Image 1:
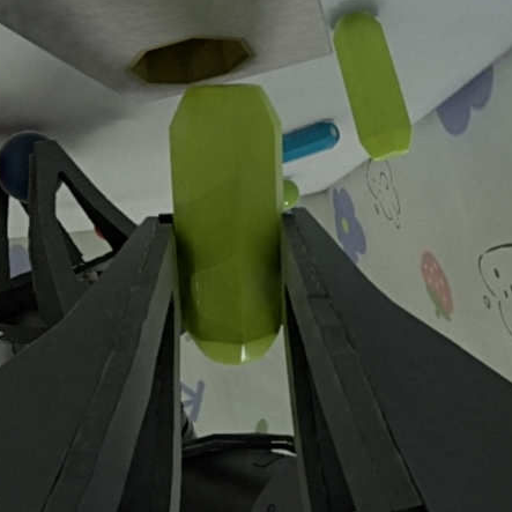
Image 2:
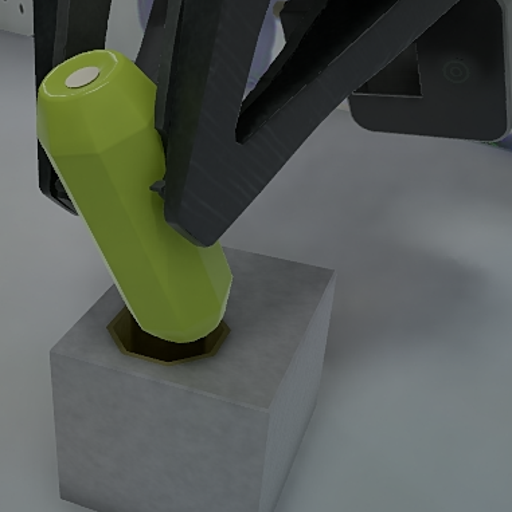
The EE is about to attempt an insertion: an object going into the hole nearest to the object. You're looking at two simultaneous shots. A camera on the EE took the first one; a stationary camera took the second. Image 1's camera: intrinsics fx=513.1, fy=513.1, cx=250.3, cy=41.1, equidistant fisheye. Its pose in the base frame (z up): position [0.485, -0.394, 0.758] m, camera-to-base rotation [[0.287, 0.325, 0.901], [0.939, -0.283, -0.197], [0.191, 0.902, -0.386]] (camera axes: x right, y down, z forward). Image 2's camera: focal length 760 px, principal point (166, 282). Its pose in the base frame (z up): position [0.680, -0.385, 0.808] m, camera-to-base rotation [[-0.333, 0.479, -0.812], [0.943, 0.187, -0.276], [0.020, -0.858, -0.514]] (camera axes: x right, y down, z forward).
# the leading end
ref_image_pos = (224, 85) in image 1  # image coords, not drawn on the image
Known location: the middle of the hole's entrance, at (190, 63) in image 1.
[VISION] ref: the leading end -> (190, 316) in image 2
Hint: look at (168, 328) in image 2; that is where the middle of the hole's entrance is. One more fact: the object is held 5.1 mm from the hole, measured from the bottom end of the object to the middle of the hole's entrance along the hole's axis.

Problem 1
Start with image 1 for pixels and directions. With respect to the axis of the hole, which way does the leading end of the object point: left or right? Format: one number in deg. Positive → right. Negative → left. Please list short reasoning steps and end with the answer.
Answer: Leading end at (224, 85)
50 mm back along its center line: (235, 339)
If it were straight, that would be at (281, 373)
The difference has a component of 39.3 px left
At about 5.67 px/mm, that's 39.3 / 5.67 = 6.9 mm
Its tail end leans asin(6.9 / 50) = 8° that way, so its leading end points right
Final answer: 8

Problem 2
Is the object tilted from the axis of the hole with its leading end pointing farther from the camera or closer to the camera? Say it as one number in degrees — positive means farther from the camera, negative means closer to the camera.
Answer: -22
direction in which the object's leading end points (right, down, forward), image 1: [-0.03, -1.00, 0.03]
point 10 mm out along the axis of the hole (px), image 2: (169, 284)
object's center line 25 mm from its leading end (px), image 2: (145, 216)
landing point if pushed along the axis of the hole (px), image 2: (189, 339)
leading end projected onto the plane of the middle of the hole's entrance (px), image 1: (219, 59)
